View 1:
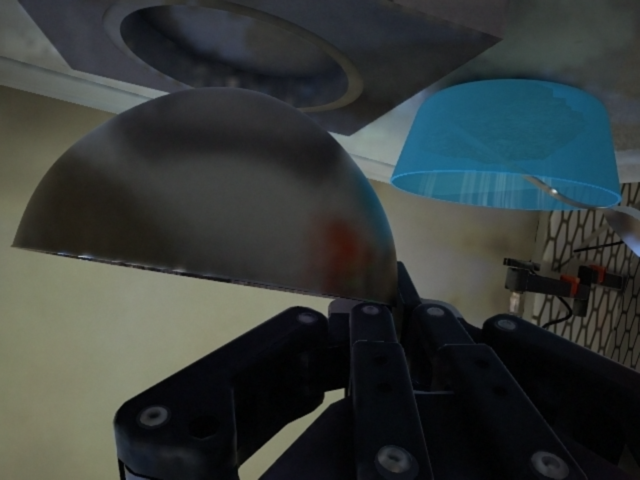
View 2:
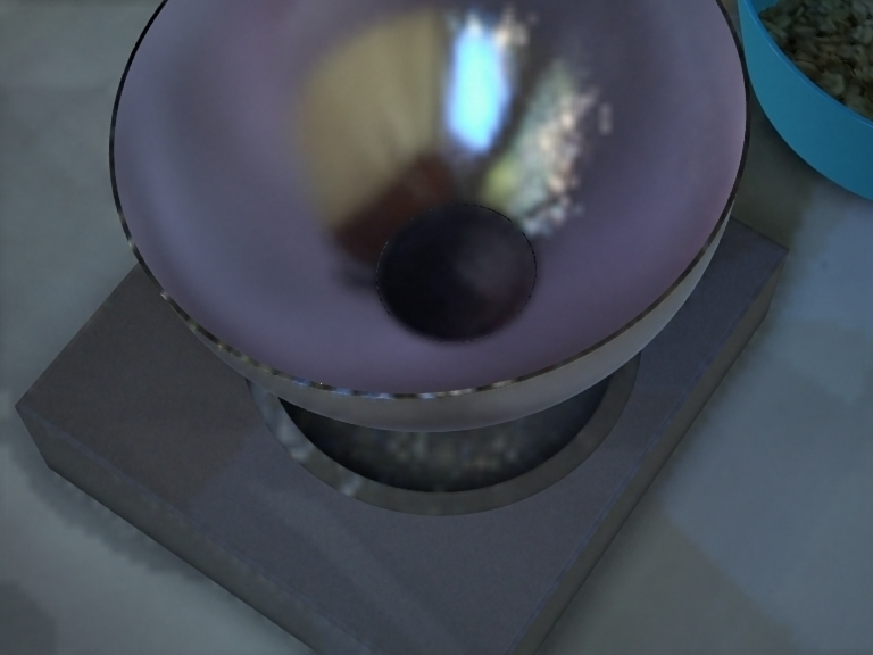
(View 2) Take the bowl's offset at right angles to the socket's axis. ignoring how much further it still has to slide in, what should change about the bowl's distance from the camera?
make it closer
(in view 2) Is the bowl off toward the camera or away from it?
away
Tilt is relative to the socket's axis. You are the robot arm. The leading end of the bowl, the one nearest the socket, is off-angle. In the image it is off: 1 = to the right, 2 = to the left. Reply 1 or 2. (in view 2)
1
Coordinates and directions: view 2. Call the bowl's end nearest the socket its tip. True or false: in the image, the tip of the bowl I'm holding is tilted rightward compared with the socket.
True
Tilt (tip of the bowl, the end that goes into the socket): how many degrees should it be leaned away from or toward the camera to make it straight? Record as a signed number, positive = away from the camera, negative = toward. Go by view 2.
2.4°
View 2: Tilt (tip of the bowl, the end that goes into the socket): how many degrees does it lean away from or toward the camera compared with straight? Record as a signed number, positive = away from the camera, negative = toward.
-2.4°
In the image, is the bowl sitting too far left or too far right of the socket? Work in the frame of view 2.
Right
